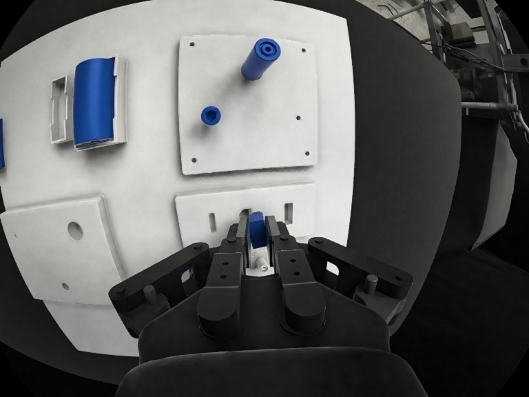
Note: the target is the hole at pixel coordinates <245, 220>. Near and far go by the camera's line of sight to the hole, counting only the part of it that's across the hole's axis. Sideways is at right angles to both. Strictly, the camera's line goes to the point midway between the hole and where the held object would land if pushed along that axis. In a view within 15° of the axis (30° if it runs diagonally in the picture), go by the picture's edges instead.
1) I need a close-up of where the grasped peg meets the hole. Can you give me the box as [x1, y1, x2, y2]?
[200, 180, 300, 280]
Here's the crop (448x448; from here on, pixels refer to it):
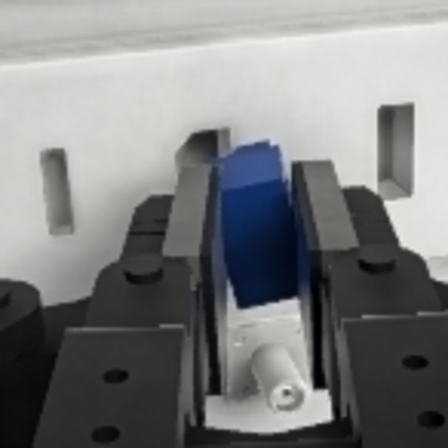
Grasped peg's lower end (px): (257, 186)
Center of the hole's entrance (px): (204, 180)
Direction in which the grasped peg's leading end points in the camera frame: [-0.05, -0.27, 0.96]
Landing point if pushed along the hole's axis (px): (255, 183)
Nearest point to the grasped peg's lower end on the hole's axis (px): (205, 183)
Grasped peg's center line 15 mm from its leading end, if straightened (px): (279, 218)
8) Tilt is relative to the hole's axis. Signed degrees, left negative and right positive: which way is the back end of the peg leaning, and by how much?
-12°
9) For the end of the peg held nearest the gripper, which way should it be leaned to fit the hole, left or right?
right
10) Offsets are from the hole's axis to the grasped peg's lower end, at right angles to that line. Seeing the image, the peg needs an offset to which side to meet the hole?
The left
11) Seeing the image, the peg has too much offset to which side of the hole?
The right
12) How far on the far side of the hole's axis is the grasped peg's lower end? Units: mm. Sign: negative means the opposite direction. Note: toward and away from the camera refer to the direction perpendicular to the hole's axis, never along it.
5.9
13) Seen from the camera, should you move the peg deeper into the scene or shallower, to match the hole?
Shallower
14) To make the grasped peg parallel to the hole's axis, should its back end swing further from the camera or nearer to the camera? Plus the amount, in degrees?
7° further
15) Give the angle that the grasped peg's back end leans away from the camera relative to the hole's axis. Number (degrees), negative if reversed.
-7
